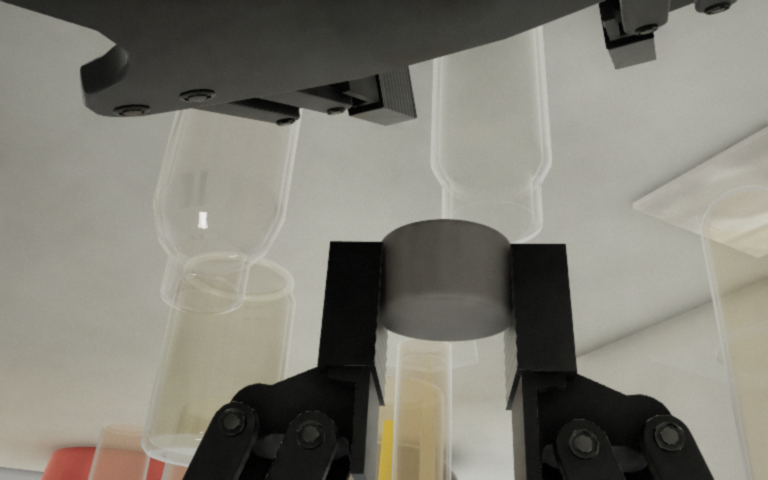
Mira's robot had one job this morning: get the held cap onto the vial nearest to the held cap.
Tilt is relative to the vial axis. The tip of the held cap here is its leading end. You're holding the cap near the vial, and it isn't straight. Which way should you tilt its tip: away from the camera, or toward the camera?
away
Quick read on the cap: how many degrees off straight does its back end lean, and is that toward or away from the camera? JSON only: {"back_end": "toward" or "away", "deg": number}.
{"back_end": "away", "deg": 3}
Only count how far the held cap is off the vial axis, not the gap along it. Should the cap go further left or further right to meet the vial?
right
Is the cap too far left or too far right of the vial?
left
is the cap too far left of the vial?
yes
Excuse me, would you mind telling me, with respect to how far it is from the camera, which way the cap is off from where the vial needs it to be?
Too near the camera
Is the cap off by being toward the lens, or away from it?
Toward the lens, 3.9 mm.
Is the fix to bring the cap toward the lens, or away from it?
Away from the lens, 3.9 mm.
